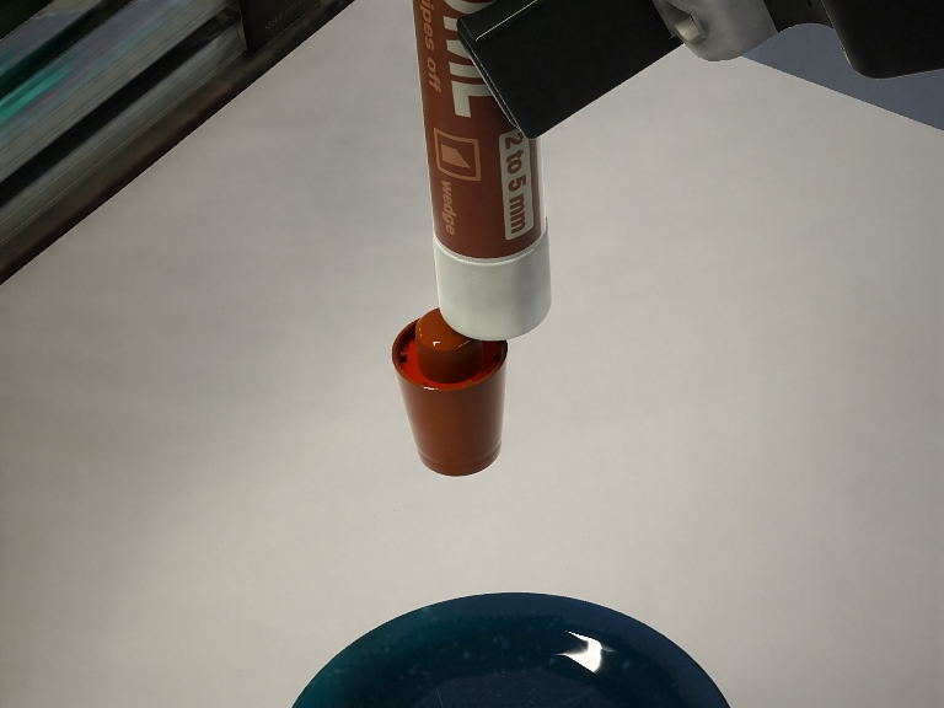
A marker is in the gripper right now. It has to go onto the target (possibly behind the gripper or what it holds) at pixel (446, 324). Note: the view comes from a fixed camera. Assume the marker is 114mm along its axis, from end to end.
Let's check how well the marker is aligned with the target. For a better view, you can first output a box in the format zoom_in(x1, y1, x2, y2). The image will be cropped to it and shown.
zoom_in(360, 100, 630, 370)
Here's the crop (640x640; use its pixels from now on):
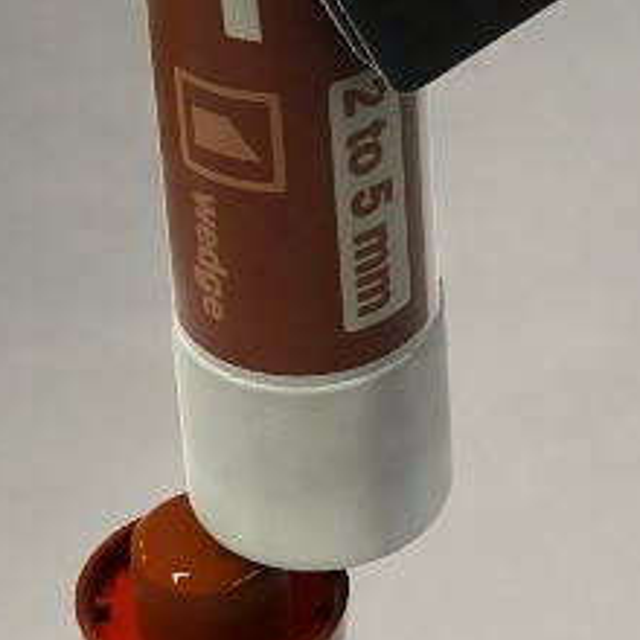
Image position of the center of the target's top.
(205, 532)
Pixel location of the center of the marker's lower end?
(320, 481)
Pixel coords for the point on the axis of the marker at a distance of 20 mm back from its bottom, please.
(303, 257)
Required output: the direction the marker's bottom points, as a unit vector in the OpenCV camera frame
[0.06, 0.72, 0.70]
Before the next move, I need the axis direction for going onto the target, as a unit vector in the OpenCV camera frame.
[0.07, 0.72, 0.69]
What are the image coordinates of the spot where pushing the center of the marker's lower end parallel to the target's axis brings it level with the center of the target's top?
(321, 496)
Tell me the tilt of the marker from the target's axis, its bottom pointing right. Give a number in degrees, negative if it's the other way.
-1
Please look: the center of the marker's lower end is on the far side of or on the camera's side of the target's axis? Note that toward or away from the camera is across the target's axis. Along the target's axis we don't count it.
Far side
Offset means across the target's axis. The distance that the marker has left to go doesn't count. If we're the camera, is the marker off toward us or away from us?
away from us
